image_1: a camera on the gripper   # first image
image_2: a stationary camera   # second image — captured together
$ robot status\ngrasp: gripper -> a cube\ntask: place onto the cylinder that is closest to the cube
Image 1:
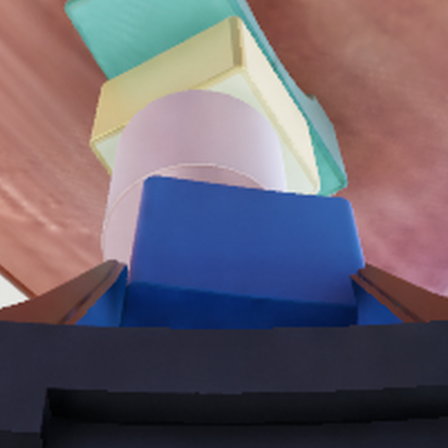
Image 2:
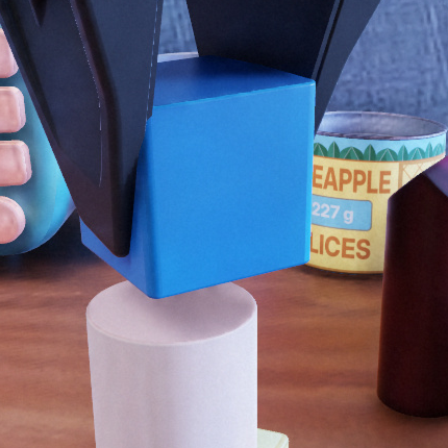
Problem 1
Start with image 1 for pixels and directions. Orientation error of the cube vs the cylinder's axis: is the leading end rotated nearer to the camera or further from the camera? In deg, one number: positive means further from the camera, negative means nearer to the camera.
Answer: -1
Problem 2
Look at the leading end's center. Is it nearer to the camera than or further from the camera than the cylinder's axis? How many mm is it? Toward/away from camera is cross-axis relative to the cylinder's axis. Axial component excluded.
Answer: 0 mm
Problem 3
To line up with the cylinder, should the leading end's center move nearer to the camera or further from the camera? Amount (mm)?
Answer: 0 mm
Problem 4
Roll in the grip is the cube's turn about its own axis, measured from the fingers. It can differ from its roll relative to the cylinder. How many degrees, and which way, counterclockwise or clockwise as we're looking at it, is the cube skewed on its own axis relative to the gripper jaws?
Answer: 9 degrees clockwise
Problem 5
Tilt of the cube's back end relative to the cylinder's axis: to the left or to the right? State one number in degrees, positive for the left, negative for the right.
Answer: 1
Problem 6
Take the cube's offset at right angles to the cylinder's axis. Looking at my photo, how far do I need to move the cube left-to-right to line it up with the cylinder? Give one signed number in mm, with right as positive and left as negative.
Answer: -5 mm
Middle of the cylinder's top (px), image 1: (197, 247)
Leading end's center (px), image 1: (233, 271)
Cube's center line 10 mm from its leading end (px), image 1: (234, 308)
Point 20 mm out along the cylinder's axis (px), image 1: (197, 318)
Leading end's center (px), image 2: (192, 252)
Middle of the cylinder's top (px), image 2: (171, 305)
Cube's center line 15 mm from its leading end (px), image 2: (189, 165)
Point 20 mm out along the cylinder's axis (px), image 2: (166, 190)
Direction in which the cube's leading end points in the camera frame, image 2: [0.05, 0.91, 0.41]
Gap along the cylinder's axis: 8 mm
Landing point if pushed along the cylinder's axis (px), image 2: (193, 296)
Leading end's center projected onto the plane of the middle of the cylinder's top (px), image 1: (232, 244)
